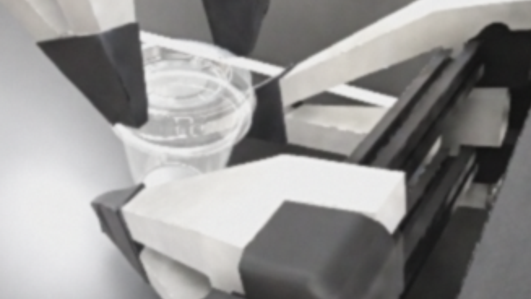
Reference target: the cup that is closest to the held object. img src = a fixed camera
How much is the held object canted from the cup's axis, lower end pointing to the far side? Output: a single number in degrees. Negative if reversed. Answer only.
-1
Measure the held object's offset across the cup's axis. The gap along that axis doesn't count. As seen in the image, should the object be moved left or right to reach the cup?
Right
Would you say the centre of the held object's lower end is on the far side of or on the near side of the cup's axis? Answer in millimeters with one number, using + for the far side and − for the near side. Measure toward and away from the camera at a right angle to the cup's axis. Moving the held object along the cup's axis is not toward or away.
+2.0
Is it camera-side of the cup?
No.
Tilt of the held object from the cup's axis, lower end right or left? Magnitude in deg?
0 deg
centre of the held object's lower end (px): (175, 94)
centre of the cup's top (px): (179, 107)
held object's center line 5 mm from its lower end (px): (176, 79)
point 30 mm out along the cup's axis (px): (184, 10)
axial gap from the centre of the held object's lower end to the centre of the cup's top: 3.4 mm
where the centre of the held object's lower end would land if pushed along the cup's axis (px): (175, 103)
